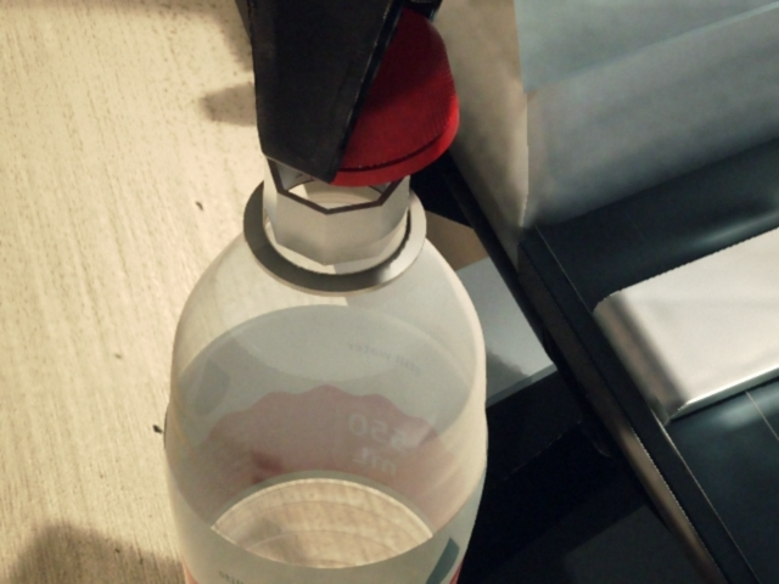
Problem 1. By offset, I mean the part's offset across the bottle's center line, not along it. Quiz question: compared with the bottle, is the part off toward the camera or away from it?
Away from it
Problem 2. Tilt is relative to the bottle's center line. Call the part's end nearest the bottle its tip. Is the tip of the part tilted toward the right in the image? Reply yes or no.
yes
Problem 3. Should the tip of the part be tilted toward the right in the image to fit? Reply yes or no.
no
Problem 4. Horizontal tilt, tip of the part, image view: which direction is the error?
Right
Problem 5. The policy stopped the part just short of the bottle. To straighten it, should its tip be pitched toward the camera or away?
Its tip should be pitched away from the camera.
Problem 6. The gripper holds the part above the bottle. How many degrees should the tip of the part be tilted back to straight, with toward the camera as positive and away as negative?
-6°
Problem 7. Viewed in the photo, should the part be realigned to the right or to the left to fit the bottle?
Left
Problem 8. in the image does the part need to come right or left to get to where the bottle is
left
